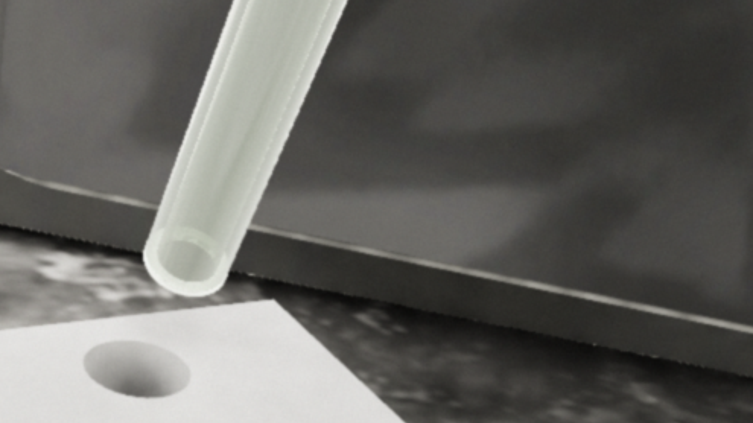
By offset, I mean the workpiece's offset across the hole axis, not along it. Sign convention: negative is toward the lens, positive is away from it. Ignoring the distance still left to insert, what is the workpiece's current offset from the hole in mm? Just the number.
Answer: 7

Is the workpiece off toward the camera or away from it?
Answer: away

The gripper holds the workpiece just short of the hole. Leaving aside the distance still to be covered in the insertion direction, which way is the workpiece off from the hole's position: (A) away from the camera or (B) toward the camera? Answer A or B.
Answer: A

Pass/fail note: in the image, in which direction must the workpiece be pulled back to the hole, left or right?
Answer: Left

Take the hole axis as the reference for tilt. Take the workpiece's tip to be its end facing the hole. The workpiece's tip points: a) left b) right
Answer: a

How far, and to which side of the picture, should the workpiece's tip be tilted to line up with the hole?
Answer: 8° to the right

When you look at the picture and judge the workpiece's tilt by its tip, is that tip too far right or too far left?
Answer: The tip is too far left.

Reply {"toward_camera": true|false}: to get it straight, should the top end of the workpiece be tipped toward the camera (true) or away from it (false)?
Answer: {"toward_camera": false}

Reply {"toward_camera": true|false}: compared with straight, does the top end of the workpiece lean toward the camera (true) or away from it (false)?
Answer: {"toward_camera": true}
